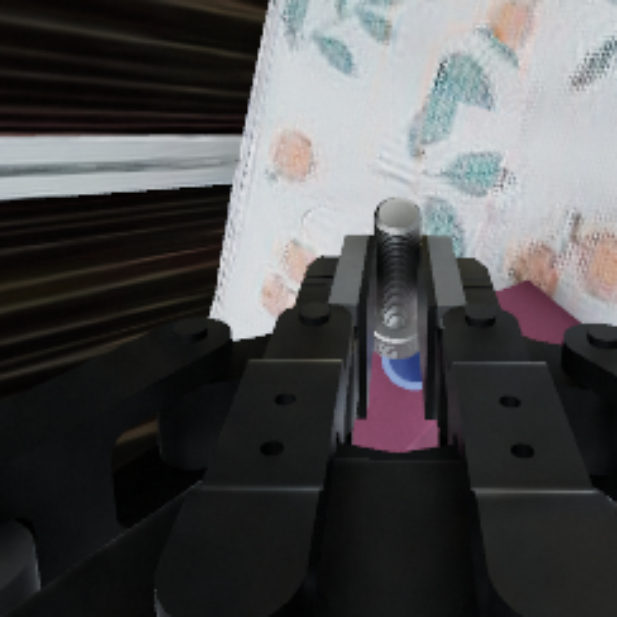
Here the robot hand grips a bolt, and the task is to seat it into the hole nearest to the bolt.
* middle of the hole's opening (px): [417, 349]
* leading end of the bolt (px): [396, 331]
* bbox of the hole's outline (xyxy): [387, 317, 448, 382]
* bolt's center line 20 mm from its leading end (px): [397, 290]
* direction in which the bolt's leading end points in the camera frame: [0.00, 0.65, 0.76]
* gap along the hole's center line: 15.9 mm
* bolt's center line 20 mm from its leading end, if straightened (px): [362, 305]
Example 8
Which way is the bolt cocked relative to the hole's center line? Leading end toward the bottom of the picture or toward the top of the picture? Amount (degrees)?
10 deg down
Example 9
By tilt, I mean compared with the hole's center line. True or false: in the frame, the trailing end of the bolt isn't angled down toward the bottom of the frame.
True
